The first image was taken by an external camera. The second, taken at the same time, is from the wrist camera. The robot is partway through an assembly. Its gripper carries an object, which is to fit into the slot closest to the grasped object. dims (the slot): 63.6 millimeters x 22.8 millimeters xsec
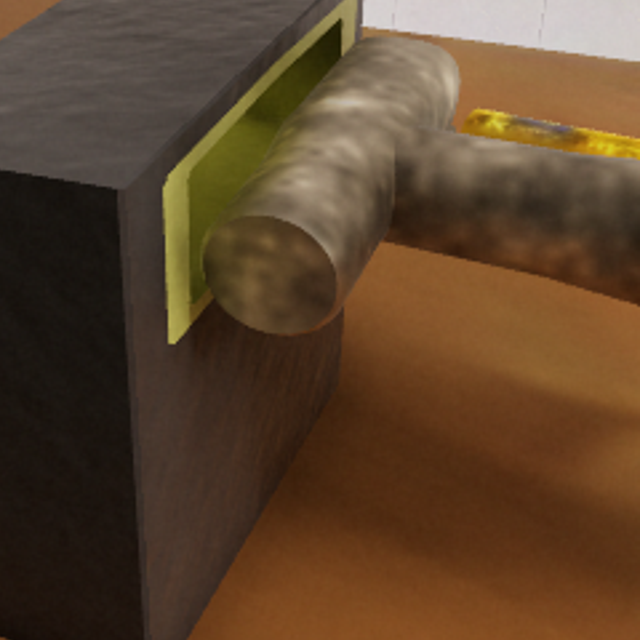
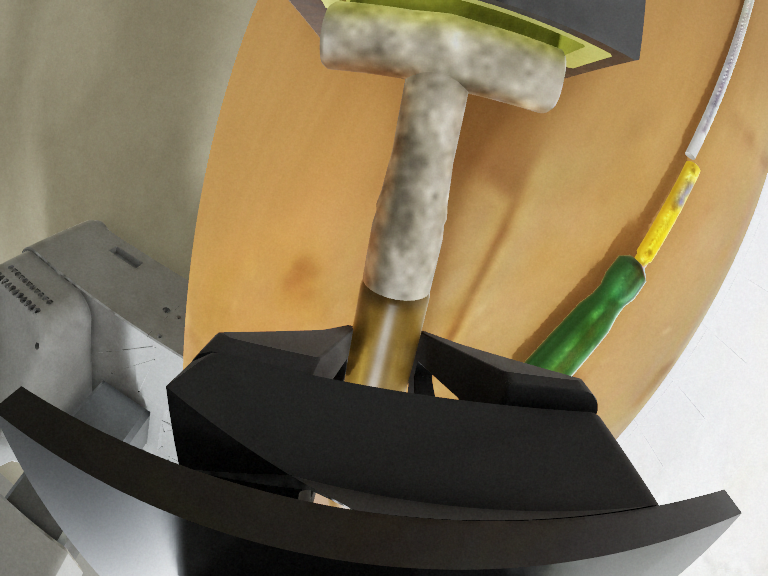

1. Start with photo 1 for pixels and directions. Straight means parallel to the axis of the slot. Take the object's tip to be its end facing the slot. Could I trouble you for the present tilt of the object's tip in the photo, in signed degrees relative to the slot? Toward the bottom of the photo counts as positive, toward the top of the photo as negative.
-3°
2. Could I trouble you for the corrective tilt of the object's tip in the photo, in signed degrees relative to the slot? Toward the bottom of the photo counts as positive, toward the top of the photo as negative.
+3°
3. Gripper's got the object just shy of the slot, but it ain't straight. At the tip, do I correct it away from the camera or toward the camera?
Away
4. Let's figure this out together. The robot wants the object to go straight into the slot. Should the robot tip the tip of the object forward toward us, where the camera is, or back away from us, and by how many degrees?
Back away from us, 3 degrees.
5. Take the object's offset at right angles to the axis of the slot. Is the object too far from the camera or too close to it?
Too close to the camera, by 3 mm.
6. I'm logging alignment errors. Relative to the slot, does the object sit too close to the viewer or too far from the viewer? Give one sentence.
It sits too close to the viewer.
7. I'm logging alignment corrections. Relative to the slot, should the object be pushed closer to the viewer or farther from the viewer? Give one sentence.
It should be pushed farther from the viewer.
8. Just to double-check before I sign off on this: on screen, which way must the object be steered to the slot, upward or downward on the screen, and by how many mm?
Upward, 2 mm
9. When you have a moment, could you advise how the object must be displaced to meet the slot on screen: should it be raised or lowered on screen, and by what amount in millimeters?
Raised, 2 mm
